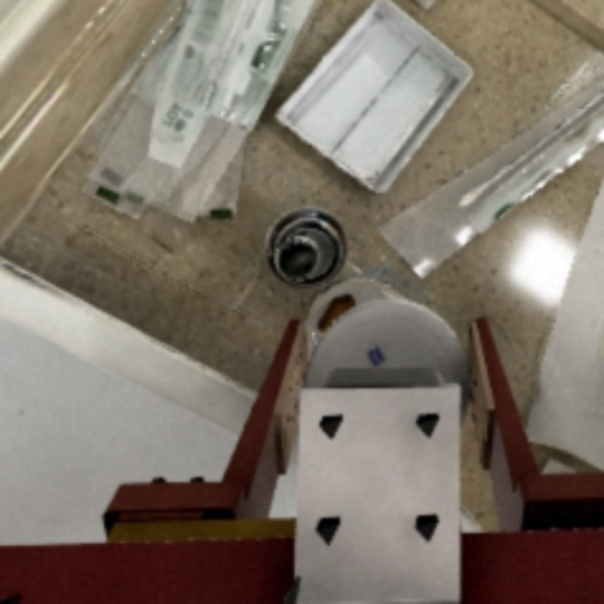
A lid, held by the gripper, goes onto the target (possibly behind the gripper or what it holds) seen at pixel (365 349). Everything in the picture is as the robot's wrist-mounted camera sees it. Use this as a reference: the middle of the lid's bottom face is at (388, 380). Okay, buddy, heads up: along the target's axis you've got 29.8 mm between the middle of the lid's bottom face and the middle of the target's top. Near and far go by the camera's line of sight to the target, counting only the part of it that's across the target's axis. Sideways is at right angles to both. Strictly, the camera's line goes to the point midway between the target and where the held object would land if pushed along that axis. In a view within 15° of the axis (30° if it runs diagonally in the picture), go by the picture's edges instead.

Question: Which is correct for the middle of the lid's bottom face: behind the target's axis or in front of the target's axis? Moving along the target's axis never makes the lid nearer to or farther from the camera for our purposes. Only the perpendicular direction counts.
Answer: Behind
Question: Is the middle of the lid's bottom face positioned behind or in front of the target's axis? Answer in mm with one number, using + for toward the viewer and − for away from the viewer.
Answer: -5
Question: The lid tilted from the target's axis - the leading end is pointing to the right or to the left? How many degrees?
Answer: Right, 9°
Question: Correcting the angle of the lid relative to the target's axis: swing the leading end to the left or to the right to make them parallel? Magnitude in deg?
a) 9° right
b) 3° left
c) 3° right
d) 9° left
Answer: d
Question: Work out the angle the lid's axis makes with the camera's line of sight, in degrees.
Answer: 16°
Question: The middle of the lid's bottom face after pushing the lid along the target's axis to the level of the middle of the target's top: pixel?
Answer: (376, 358)
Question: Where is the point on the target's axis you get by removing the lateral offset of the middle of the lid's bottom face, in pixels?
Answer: (375, 370)
